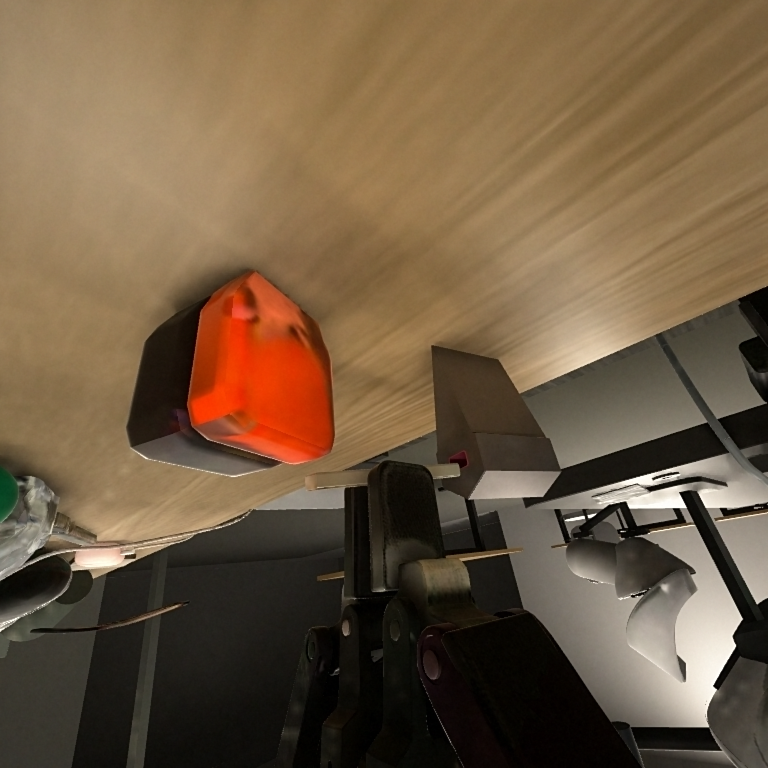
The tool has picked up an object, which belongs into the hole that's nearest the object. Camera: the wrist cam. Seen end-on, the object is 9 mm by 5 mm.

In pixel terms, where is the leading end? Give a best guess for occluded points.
[452, 470]

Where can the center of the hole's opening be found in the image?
[458, 461]

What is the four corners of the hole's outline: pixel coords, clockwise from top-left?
[449, 458], [464, 450], [467, 464], [452, 472]

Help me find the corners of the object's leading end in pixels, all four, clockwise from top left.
[443, 465], [459, 462], [461, 476], [445, 478]

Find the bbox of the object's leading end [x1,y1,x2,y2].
[443, 462, 461, 478]

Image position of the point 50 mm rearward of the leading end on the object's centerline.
[337, 479]

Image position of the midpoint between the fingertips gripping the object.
[386, 471]

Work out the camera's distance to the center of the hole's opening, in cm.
15.5 cm

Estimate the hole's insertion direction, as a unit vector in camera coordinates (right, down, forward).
[0.86, 0.12, 0.49]

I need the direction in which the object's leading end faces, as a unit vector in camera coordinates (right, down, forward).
[0.82, 0.07, 0.56]

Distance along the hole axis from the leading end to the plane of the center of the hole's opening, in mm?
3.3 mm

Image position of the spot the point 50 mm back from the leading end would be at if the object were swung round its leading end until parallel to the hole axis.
[333, 469]

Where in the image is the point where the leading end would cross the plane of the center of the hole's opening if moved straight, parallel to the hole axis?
[458, 470]

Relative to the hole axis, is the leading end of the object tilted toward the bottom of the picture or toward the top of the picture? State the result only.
Up

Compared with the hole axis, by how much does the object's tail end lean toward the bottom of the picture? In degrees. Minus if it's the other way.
3.7

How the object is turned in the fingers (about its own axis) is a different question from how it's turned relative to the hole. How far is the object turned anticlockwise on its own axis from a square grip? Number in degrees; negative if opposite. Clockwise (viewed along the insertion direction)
-12.5

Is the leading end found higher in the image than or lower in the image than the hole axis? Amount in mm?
Lower, 3.5 mm

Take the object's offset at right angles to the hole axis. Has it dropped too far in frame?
Yes

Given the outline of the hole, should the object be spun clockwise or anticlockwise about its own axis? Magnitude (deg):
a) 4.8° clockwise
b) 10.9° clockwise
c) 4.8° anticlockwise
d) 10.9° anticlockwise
d

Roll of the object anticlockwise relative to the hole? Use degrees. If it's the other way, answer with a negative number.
-10.9

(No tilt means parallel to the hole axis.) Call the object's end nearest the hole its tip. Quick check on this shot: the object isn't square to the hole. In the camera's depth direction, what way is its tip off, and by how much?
Away from the camera, 3.9°

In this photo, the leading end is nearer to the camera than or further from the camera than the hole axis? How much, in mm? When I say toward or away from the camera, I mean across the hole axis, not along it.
0.0 mm

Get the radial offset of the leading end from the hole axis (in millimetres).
3.5 mm
